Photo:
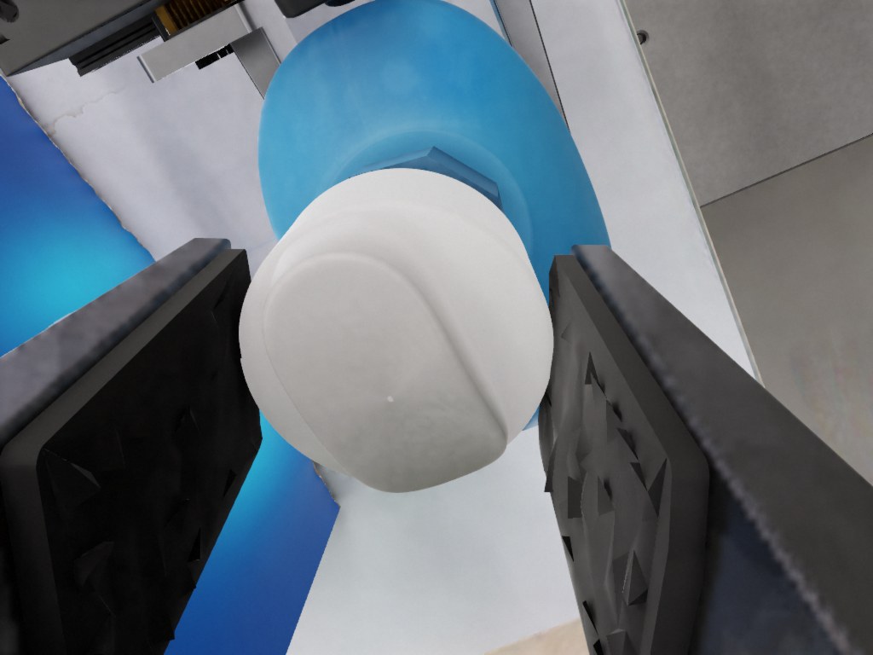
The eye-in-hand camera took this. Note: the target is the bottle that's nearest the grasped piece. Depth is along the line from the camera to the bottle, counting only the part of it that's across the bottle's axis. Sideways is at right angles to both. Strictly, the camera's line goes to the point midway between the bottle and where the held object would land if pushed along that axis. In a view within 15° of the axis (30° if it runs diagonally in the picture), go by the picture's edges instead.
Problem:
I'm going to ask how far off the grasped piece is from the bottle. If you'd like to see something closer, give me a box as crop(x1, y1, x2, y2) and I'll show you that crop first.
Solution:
crop(200, 100, 640, 540)
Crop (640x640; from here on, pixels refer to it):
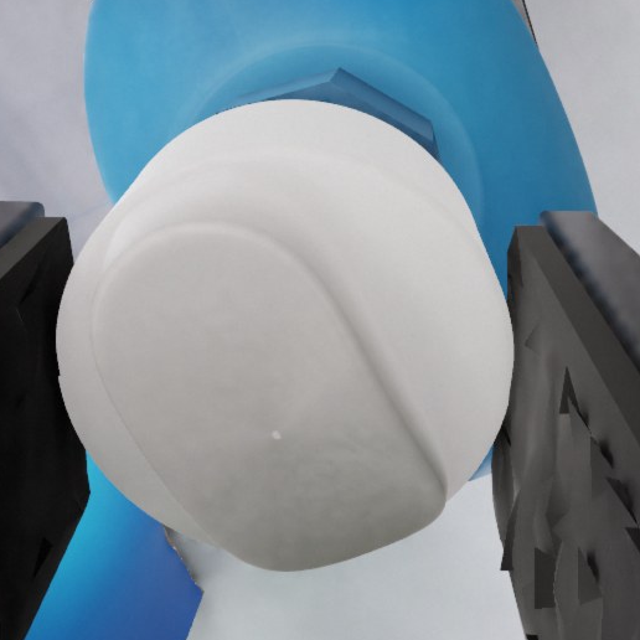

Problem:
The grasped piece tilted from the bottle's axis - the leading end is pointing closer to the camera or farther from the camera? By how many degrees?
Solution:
closer, 4°

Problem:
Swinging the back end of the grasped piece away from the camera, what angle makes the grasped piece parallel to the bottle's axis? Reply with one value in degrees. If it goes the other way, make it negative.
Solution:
-4

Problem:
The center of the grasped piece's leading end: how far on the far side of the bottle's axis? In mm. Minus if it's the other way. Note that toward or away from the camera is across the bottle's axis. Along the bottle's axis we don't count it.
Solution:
2.8

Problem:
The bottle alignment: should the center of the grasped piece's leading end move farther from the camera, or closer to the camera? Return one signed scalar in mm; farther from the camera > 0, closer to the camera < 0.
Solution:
-2.8

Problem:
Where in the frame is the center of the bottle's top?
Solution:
[312, 232]

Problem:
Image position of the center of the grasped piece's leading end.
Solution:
[296, 287]

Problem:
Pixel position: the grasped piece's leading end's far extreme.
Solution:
[237, 440]

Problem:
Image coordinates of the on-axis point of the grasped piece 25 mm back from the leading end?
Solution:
[275, 439]

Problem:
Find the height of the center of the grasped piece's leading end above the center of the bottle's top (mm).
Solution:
7.8 mm

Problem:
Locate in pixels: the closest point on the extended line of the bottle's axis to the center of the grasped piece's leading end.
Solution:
[303, 256]

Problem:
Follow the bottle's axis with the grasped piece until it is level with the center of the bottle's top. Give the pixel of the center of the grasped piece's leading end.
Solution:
[305, 262]

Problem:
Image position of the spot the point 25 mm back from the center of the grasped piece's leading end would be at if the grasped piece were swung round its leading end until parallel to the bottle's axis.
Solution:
[252, 407]

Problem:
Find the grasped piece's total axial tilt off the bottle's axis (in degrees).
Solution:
6°

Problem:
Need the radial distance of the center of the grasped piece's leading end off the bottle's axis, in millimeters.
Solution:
2.8 mm
